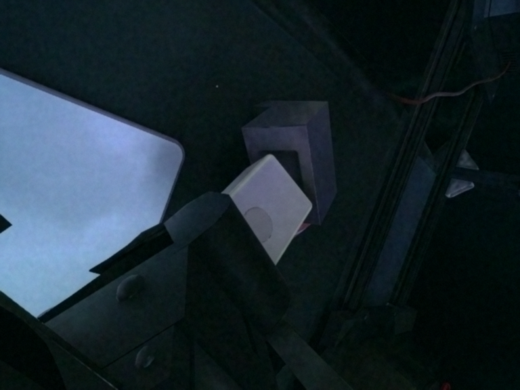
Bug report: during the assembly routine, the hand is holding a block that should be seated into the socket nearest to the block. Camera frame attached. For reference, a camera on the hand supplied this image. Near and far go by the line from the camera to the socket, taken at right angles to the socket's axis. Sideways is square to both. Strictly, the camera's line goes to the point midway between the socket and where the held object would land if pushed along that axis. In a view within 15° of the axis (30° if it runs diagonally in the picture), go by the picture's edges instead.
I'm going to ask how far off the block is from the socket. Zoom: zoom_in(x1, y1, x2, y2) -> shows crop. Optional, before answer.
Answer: zoom_in(210, 130, 330, 250)
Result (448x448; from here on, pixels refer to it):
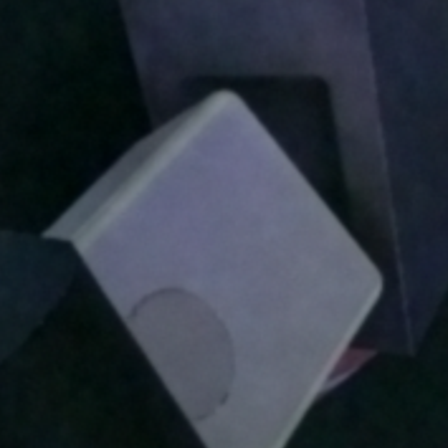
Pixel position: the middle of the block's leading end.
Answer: [264, 206]
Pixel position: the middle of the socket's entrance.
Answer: [272, 192]
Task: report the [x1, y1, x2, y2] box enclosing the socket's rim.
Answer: [176, 74, 364, 303]
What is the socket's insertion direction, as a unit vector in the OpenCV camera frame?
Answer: [0.46, -0.53, 0.71]
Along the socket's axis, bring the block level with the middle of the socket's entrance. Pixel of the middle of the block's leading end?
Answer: [275, 192]
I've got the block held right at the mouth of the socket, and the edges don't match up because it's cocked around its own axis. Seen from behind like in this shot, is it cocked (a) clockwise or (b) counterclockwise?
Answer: b
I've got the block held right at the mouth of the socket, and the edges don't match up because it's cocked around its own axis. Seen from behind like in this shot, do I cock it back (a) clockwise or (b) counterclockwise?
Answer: a
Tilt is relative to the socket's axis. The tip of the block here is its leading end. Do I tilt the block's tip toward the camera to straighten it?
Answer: No.
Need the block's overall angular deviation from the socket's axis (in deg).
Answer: 8
